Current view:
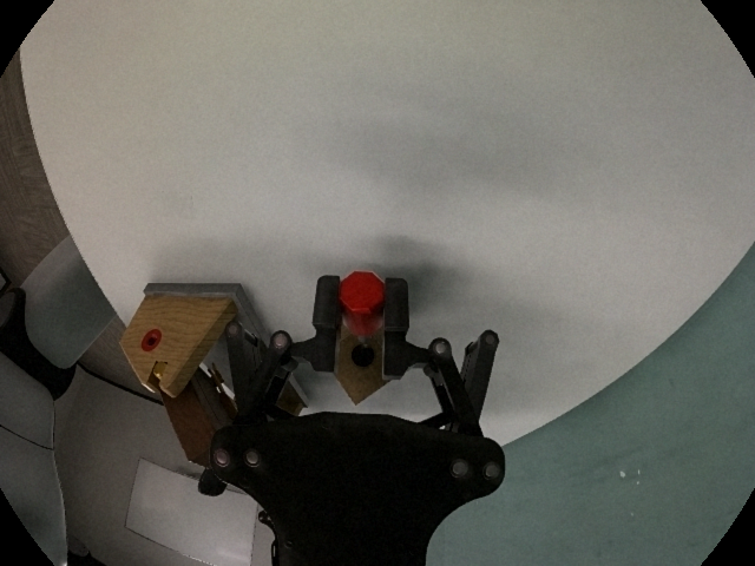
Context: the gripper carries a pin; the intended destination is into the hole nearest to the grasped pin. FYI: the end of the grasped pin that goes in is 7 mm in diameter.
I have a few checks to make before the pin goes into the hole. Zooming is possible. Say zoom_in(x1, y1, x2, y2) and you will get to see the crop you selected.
zoom_in(310, 280, 430, 400)
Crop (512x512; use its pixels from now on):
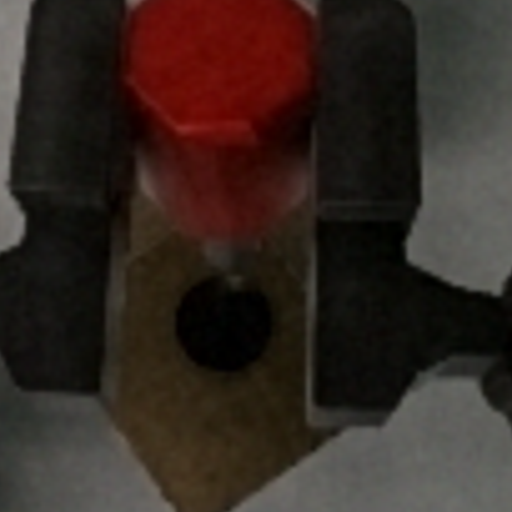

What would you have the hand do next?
Tilt the pin's rear end 5 degrees left and 9 degrees down in the image, pivoting on its leading end. Shift the pin 8.8 mm down in the image. Then push it straight in.

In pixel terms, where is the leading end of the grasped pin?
x=230, y=246

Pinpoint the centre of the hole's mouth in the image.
x=223, y=323

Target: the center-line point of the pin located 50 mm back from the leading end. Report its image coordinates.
x=221, y=68

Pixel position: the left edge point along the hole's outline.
x=174, y=323

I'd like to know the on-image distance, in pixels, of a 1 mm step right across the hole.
8.1

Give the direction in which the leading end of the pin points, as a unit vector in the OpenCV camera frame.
[-0.02, 0.46, 0.89]

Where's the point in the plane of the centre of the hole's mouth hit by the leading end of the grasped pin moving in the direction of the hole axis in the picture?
x=235, y=252
